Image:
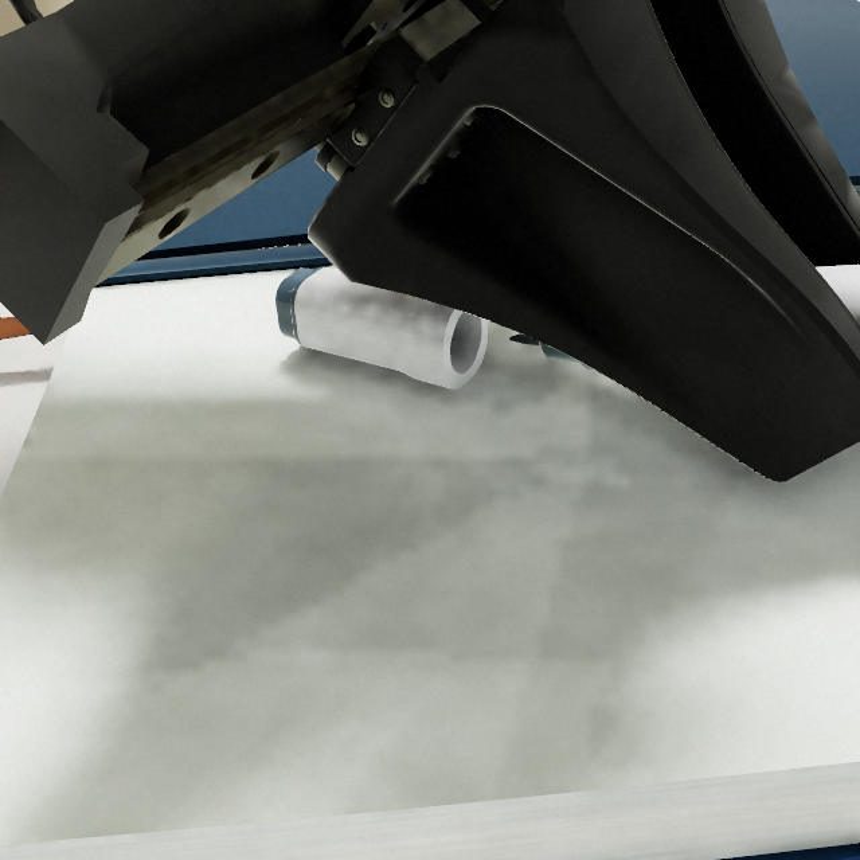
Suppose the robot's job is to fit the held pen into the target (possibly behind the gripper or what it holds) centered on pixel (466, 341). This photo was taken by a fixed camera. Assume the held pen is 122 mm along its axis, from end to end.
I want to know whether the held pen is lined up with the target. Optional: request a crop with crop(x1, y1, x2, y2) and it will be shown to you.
crop(400, 240, 560, 400)
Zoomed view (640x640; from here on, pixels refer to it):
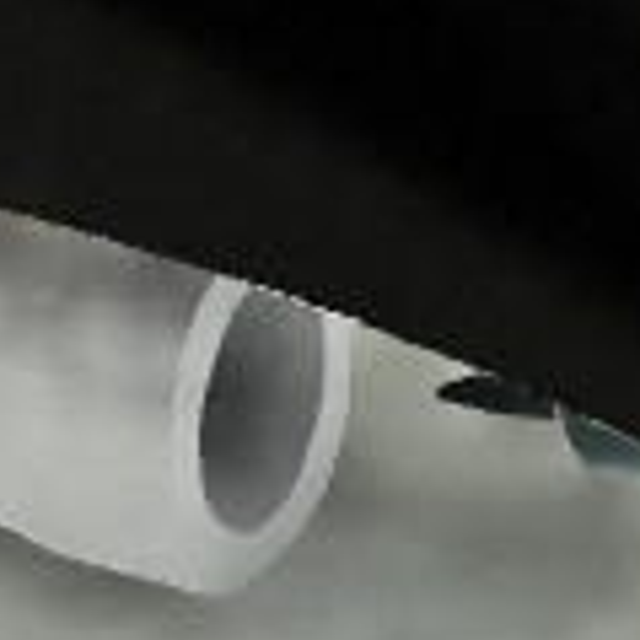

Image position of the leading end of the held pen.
[440, 392]

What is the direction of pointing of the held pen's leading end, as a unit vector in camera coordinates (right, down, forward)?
[-0.82, -0.02, 0.58]

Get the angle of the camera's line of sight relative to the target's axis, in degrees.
64

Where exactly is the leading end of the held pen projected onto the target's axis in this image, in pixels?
[447, 443]

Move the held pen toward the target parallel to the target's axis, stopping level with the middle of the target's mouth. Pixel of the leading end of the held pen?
[254, 351]

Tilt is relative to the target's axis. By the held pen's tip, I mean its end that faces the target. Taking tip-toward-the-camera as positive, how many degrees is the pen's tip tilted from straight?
-8 degrees

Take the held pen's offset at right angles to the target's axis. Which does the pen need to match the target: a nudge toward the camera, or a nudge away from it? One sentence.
It needs a nudge away from the camera.

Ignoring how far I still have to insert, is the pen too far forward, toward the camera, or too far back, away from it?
It's too far forward.

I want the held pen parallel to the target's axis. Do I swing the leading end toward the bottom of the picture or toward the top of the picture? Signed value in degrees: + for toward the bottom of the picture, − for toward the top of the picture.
-12

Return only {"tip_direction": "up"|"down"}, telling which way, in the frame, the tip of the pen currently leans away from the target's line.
{"tip_direction": "down"}
